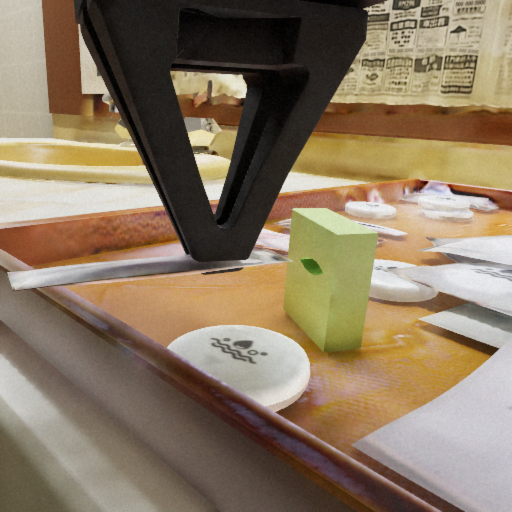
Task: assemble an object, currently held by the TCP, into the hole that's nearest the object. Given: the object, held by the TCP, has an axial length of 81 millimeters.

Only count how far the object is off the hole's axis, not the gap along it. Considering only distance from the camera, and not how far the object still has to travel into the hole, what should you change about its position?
Move it farther from the camera
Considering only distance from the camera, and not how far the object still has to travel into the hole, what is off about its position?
It is too close to the camera
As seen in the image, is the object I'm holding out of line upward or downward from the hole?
upward
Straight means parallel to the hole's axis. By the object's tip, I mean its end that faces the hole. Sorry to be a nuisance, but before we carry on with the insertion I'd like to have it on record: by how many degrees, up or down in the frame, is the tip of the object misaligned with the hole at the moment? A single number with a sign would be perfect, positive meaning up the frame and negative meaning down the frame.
+2.4°
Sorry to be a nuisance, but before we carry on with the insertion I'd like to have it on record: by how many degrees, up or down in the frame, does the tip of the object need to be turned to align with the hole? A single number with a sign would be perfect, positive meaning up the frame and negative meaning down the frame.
-2.4°
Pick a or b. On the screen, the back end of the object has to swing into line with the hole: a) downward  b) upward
b
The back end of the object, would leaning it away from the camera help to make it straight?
Yes
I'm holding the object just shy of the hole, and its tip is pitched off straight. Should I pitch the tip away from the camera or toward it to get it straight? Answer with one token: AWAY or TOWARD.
TOWARD
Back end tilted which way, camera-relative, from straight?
Toward the camera.
